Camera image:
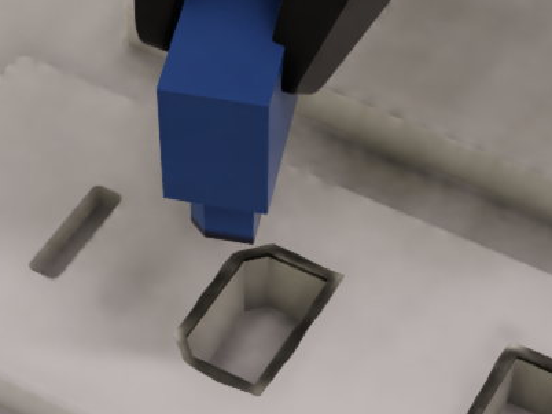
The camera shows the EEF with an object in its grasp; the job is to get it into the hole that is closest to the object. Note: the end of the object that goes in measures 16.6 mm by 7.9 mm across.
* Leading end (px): (234, 186)
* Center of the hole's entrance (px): (253, 313)
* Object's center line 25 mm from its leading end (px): (233, 34)
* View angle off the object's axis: 40.7°
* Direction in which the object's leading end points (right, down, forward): [-0.01, 0.57, 0.82]
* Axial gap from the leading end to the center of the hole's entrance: 23.2 mm
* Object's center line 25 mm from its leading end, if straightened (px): (232, 30)
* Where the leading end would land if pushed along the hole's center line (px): (237, 307)

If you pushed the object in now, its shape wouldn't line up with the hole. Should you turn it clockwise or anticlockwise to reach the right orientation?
Turn it clockwise.

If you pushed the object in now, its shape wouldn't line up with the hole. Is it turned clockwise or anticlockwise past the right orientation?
It's turned anticlockwise past it.

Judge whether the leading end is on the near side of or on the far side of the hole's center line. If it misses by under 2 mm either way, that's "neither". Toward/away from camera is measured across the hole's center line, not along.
neither

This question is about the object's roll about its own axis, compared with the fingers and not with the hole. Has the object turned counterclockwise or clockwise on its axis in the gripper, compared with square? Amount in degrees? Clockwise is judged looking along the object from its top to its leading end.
Counterclockwise, 14.4°

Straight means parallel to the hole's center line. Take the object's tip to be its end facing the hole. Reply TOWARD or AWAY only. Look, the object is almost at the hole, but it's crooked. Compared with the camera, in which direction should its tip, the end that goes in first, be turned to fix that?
TOWARD

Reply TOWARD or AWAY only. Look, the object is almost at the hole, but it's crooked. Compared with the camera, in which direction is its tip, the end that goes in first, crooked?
AWAY

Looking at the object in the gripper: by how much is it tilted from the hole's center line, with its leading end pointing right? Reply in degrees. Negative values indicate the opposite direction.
-0.3

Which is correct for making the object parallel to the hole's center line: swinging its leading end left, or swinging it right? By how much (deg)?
Right, 0.3°

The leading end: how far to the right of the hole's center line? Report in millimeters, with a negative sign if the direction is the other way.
-2.1
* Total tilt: 1.6°
